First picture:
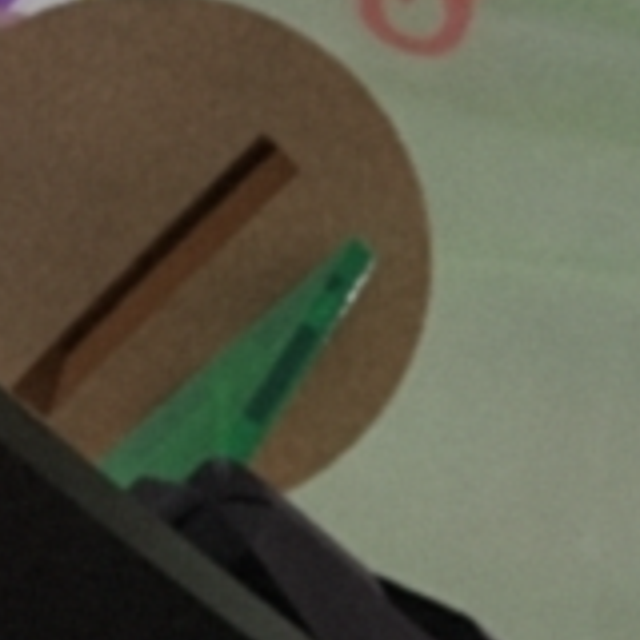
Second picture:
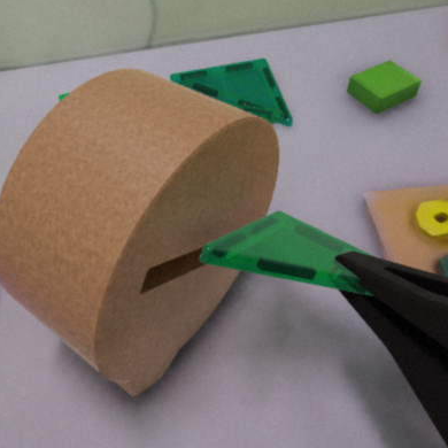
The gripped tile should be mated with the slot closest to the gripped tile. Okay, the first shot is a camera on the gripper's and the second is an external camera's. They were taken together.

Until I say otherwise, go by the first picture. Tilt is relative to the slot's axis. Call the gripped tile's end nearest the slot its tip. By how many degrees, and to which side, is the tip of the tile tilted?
2.2° to the right
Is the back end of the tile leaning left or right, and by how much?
Left, 2.2°
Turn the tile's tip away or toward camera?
away
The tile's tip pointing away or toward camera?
toward
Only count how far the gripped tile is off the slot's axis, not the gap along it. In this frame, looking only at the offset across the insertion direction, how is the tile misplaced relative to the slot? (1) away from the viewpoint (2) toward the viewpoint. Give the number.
1
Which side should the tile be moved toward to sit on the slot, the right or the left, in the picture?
left
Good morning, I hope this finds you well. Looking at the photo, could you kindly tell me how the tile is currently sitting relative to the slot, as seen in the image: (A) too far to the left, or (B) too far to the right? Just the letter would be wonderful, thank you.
B
